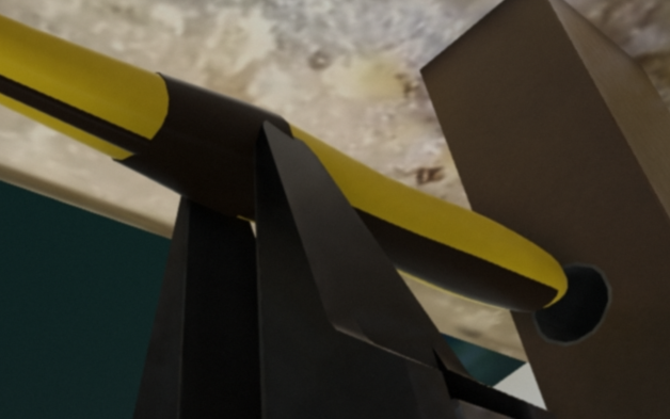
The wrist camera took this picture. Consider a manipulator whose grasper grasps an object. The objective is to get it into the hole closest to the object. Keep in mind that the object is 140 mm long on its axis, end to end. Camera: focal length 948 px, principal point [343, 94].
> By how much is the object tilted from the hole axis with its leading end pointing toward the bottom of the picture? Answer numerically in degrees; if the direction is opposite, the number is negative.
-2
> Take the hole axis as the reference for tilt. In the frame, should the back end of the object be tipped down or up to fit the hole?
up
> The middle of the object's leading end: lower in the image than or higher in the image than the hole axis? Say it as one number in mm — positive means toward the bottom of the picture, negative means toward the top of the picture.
-0.4
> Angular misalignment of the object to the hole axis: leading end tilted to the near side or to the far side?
Far side
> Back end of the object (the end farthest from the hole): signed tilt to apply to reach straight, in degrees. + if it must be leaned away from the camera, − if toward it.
8°
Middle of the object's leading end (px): [552, 292]
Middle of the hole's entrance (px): [570, 303]
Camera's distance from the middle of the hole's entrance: 15.2 cm
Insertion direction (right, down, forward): [0.69, 0.40, 0.60]
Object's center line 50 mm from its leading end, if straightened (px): [315, 173]
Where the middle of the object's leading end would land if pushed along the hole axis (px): [572, 301]
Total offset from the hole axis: 0.4 mm
